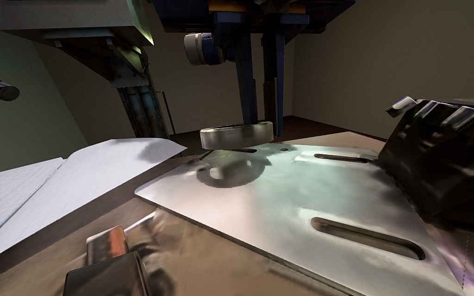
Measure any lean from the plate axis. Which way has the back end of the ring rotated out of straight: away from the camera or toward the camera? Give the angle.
Away from the camera, 12°
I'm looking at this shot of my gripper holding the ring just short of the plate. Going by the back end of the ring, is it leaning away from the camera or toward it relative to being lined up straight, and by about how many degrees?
Away from the camera, 12°
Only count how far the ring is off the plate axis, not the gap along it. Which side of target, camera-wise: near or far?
Far.
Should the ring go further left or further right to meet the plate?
right
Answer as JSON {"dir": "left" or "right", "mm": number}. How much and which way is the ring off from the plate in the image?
{"dir": "left", "mm": 27}
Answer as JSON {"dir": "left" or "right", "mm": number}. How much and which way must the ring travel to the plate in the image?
{"dir": "right", "mm": 27}
